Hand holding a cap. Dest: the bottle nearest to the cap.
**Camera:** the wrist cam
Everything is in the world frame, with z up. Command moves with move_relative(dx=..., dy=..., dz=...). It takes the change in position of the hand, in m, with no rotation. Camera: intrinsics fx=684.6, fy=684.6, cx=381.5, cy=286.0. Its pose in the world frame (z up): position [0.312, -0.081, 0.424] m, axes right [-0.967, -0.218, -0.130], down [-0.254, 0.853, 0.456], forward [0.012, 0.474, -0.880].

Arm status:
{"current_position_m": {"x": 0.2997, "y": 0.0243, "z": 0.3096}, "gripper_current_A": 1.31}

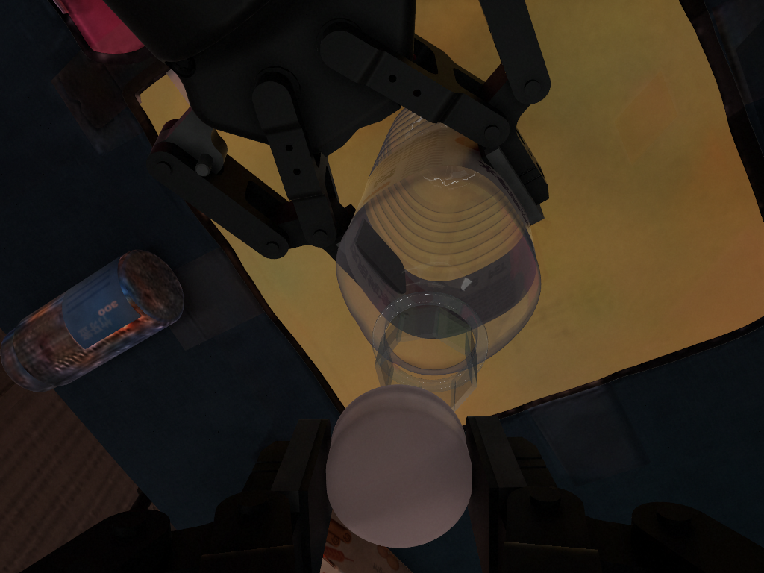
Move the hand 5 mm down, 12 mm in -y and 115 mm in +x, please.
move_relative(dx=0.1150, dy=-0.0120, dz=-0.0050)
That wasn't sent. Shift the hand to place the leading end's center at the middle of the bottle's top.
move_relative(dx=-0.0030, dy=-0.0083, dz=-0.0199)
